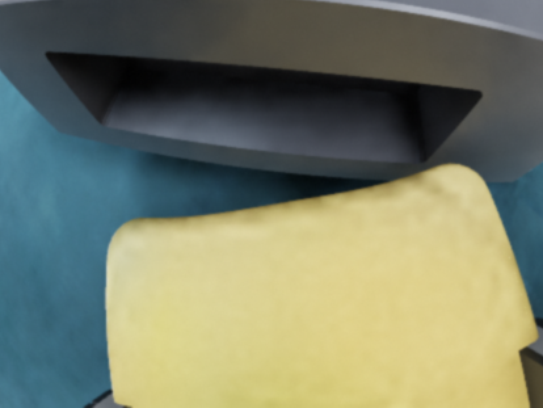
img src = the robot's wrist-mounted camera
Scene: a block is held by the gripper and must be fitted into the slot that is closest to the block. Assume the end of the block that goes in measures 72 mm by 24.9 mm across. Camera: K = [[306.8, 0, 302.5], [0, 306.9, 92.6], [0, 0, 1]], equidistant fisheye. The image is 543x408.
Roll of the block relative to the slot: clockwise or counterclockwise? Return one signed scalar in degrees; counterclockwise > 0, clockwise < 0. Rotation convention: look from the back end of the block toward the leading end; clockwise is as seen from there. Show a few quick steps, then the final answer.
Across its leading end, its midline runs from (151, 233) to (440, 181)
Matched to the slot, that would run from (140, 227) to (432, 190)
So it's rolled about 9° counterclockwise
=> 9
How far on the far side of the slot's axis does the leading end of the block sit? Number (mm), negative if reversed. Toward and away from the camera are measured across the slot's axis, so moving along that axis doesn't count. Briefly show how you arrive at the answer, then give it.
Leading end at (291, 217), slot at (240, 115)
Gap along the axis ≈ 11.5 mm
Pushed straight in, it lands at (296, 166)
Its miss has a component of 40.6 px to the far side
Scale that way ≈ 2.23 px/mm
Offset = 40.6 / 2.23 = 18.2 mm
=> 18.2
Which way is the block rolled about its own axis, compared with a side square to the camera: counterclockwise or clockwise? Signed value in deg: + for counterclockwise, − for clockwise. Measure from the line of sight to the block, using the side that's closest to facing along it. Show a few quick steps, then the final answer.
Across its leading end, its midline runs from (151, 233) to (440, 181)
Square to the camera, that would run from (144, 229) to (435, 187)
So it's rolled about 6° counterclockwise
=> 6
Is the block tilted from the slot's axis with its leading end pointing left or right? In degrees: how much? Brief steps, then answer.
Leading end at (291, 217)
30 mm back along its center line: (317, 361)
If it were straight, that would be at (275, 360)
The difference has a component of 38.4 px right
At about 5.44 px/mm, that's 38.4 / 5.44 = 7.1 mm
Its back end leans asin(7.1 / 30) = 14° that way, so its leading end points left
=> 14° left
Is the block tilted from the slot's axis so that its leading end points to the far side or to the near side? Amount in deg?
7° to the far side
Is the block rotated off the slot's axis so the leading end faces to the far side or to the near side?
Far side
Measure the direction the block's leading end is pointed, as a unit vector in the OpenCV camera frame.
[-0.16, -0.75, 0.64]
